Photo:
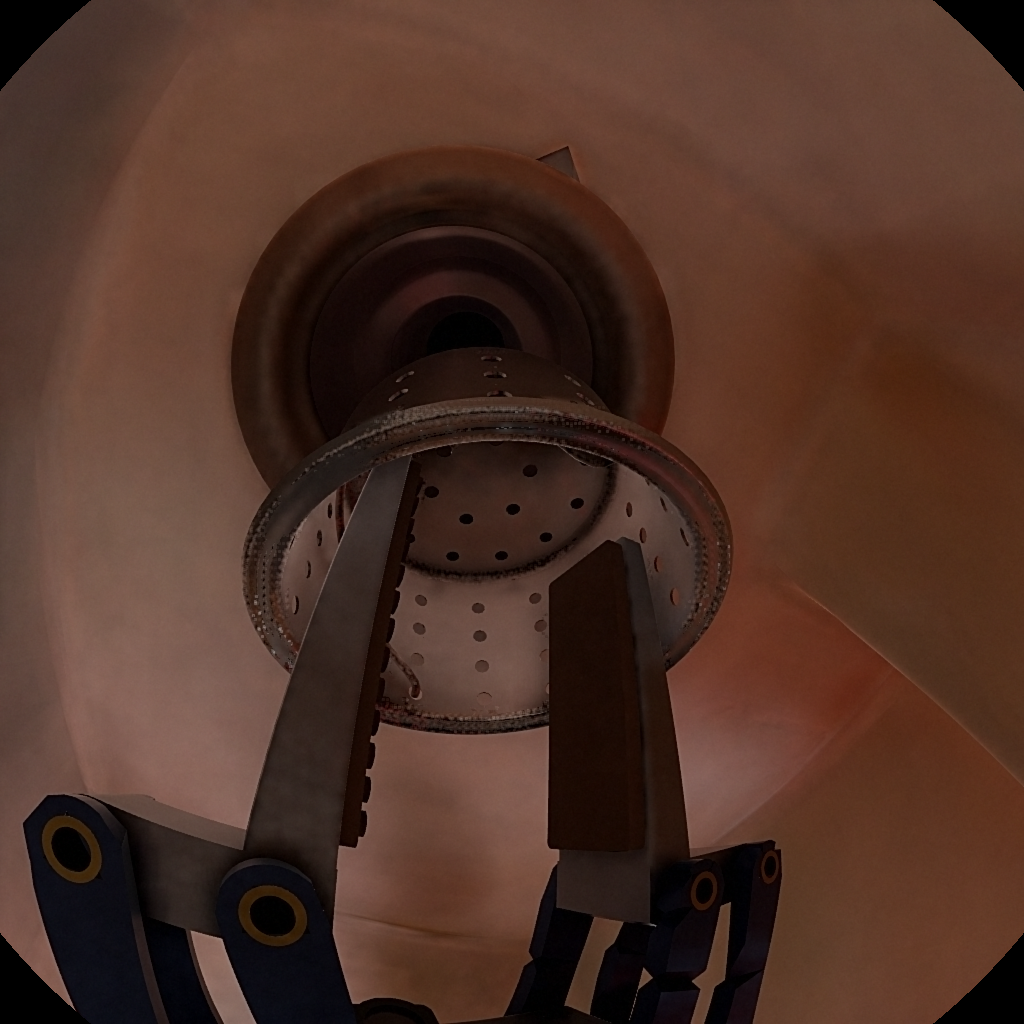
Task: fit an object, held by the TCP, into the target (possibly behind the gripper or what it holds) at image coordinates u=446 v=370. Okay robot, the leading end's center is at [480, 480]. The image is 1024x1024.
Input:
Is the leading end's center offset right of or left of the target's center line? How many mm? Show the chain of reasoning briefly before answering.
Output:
Leading end at [480, 480], target at [446, 370]
Gap along the axis ≈ 9.9 mm
Pushed straight in, it lands at [479, 467]
Its miss has a component of 31.4 px right
Scale that way ≈ 4.21 px/mm
Offset = 31.4 / 4.21 = 7.5 mm
So: right, 7.5 mm

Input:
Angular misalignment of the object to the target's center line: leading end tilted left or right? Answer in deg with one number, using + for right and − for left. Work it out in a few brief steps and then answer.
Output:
Leading end at [480, 480]
30 mm back along its center line: [488, 580]
If it were straight, that would be at [481, 536]
The difference has a component of 5.6 px right
At about 5.95 px/mm, that's 5.6 / 5.95 = 0.9 mm
Its back end leans asin(0.9 / 30) = 2° that way, so its leading end points left
So: -2

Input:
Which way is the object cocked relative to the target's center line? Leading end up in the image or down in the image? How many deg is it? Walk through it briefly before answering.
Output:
Leading end at [480, 480]
30 mm back along its center line: [488, 580]
If it were straight, that would be at [481, 536]
The difference has a component of 47.3 px down in the image
At about 5.25 px/mm, that's 47.3 / 5.25 = 9.0 mm
Its back end leans asin(9.0 / 30) = 17° that way, so its leading end points up in the image
So: up, 17°

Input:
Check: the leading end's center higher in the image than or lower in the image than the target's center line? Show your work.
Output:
Leading end at [480, 480], target at [446, 370]
Gap along the axis ≈ 9.9 mm
Pushed straight in, it lands at [479, 467]
Its miss has a component of 97.9 px down in the image
Scale that way ≈ 4.13 px/mm
Offset = 97.9 / 4.13 = 23.7 mm
So: lower
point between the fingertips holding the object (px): [497, 535]
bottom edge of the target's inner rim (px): [453, 548]
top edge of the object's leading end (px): [479, 344]
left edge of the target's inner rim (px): [266, 384]
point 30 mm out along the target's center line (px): [434, 384]
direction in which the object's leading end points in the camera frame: [-0.10, -0.63, 0.77]
